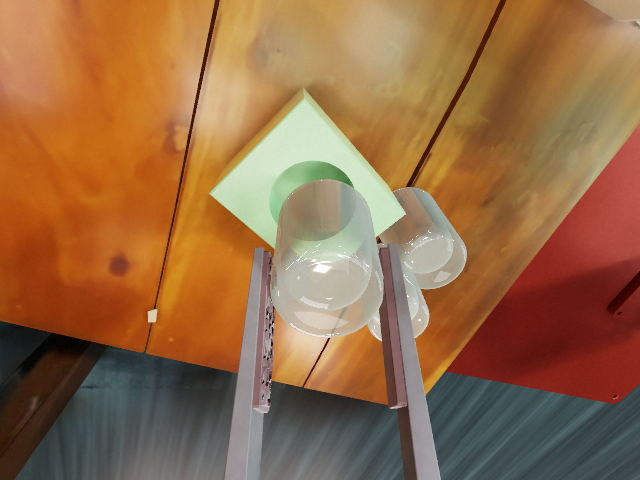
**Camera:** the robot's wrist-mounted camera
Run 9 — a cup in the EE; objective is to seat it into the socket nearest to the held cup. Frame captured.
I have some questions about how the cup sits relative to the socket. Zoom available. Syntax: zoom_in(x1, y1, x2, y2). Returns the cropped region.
zoom_in(150, 110, 440, 400)
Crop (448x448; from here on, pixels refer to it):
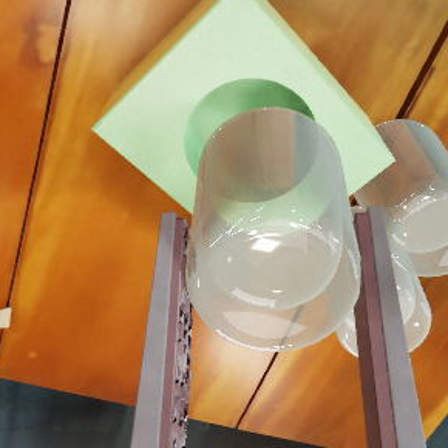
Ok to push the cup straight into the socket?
Not yet. Swing the cup's rear end 3° right and 4° away from the camera, pivoting on its leading end. Move the cup 5.2 mm left and 2.6 mm towards the camera. Then slide it straight in.
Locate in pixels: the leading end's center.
(270, 176)
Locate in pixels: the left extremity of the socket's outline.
(185, 152)
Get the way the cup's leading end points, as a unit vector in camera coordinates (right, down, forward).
[0.00, -0.44, 0.90]
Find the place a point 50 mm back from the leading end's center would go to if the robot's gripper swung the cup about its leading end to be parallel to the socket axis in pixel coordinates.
(283, 263)
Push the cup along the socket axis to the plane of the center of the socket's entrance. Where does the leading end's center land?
(266, 148)
